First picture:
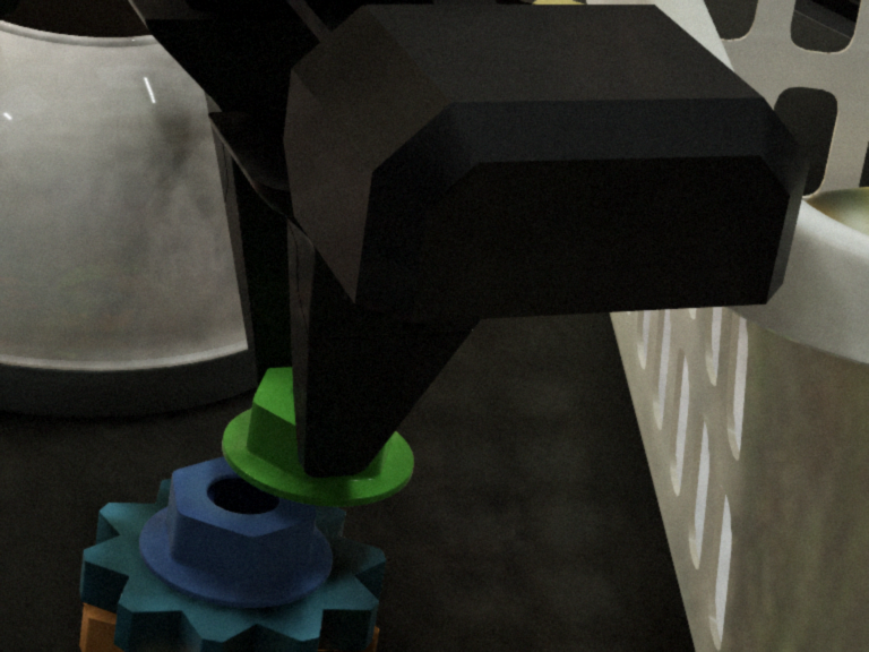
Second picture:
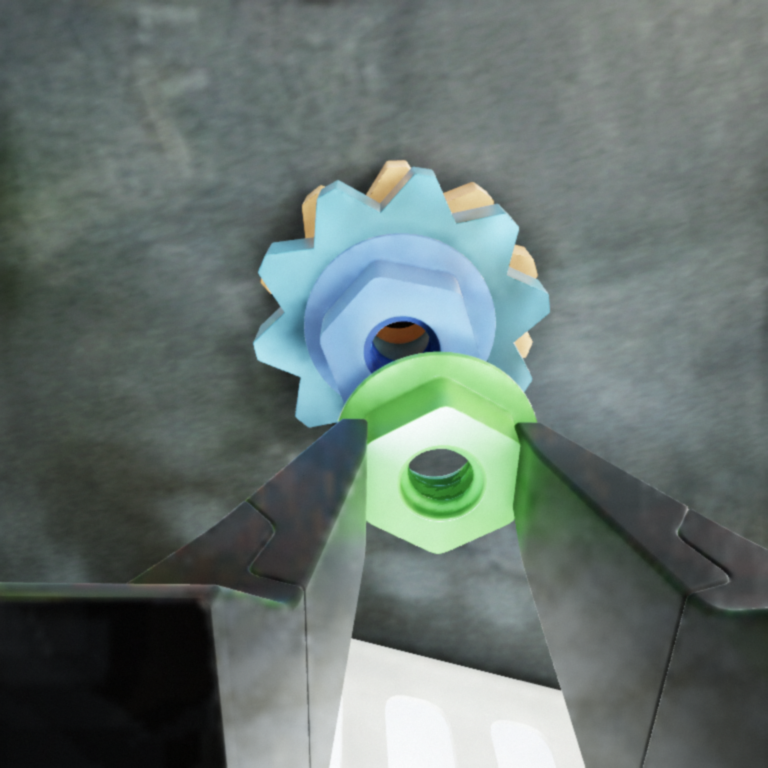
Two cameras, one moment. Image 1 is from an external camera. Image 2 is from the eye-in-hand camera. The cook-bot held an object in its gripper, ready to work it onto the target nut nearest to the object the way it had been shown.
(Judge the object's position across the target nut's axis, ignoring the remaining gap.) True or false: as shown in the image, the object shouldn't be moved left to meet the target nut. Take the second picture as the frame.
False

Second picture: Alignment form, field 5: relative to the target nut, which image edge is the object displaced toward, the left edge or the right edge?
Right edge

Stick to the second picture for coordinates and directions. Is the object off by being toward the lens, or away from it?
Away from the lens, 15.9 mm.

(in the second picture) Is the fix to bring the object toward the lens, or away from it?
Toward the lens, 15.9 mm.
